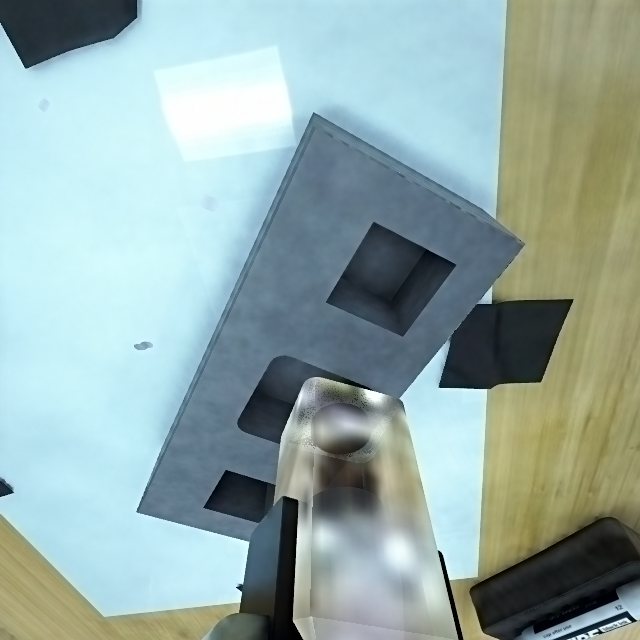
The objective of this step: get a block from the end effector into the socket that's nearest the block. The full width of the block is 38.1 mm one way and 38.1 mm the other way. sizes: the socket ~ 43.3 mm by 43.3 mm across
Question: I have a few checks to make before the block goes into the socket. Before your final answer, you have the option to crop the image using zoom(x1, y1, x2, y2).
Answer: zoom(120, 250, 510, 640)
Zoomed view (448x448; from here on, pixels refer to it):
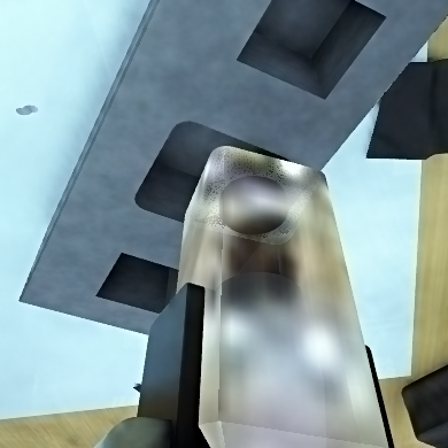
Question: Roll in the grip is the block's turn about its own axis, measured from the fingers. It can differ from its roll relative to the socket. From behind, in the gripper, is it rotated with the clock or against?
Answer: against
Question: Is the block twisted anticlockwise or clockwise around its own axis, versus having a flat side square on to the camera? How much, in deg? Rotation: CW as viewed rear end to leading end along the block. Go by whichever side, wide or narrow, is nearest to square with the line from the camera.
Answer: Clockwise, 22 degrees
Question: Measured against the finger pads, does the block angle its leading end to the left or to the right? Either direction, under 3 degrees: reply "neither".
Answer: neither
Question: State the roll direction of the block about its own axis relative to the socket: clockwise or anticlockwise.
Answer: Anticlockwise
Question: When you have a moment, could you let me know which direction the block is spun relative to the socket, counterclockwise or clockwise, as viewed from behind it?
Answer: Counterclockwise
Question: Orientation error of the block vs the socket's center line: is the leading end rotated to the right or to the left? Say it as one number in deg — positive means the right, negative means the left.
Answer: +1
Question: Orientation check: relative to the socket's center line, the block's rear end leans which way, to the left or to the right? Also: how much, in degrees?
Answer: Left, 1 degree
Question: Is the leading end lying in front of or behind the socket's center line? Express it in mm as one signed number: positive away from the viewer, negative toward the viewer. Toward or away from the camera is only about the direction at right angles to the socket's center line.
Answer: -1.0
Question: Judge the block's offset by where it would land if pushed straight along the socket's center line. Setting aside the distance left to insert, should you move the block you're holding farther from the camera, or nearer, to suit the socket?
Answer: Farther
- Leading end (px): x=252, y=197
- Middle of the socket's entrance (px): x=211, y=184
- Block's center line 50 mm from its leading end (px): x=260, y=355
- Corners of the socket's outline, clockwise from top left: x=179, y=115, x=298, y=163, x=238, y=241, x=129, y=204
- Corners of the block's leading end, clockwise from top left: x=215, y=140, x=331, y=170, x=284, y=245, x=181, y=221
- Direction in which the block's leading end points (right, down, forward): [0.01, -0.54, 0.84]
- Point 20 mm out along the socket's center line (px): x=210, y=231
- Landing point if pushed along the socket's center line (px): x=251, y=181
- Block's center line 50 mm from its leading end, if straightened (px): x=265, y=353
